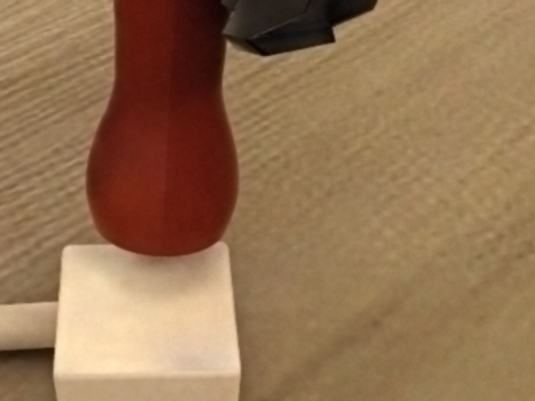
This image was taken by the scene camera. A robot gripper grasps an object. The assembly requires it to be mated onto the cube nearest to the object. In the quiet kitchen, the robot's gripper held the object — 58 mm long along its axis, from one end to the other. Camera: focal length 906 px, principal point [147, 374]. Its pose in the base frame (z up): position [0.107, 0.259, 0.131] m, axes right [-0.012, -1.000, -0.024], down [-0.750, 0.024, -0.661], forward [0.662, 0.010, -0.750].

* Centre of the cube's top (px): [145, 299]
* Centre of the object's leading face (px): [160, 220]
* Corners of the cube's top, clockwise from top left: [61, 241], [227, 237], [242, 366], [51, 371]
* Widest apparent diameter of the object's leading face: 138 px
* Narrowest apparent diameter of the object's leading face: 74 px
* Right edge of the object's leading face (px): [228, 223]
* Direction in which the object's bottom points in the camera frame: [-0.04, 0.75, 0.66]
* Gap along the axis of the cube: 6.6 mm
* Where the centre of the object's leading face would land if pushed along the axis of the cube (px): [160, 251]

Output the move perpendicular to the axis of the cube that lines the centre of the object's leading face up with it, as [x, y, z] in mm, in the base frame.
[-11.8, 2.6, 0.0]

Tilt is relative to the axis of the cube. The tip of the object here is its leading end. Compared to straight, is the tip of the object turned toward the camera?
Yes

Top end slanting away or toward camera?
away

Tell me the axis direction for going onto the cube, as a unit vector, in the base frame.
[0.00, 0.00, -1.00]

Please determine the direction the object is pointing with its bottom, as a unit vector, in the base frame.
[-0.12, 0.07, -0.99]

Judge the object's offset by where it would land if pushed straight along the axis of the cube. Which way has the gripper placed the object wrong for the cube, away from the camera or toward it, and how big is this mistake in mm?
Away from the camera, 11.8 mm.

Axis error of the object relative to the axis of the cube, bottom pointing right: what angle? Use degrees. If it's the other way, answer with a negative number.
-4

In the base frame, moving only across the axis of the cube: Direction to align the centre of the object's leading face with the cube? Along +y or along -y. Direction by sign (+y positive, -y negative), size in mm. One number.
2.6
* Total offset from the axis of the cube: 12.1 mm
